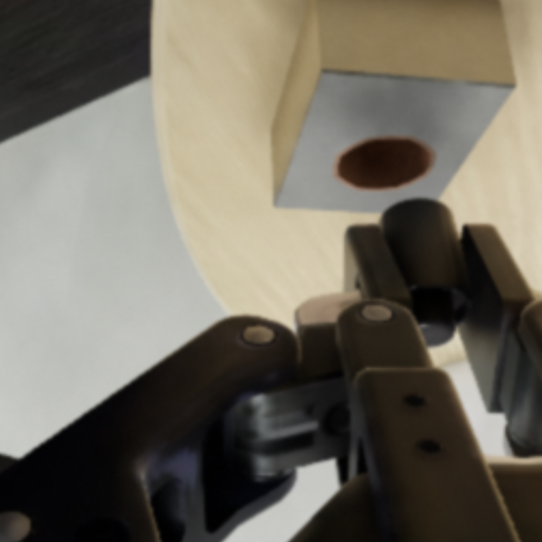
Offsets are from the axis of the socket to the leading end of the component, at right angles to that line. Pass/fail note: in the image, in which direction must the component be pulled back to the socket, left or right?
Left
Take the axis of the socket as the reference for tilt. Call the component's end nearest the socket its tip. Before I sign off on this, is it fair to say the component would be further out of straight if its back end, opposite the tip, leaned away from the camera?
No
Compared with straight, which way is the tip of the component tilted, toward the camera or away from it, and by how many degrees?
Away from the camera, 11°
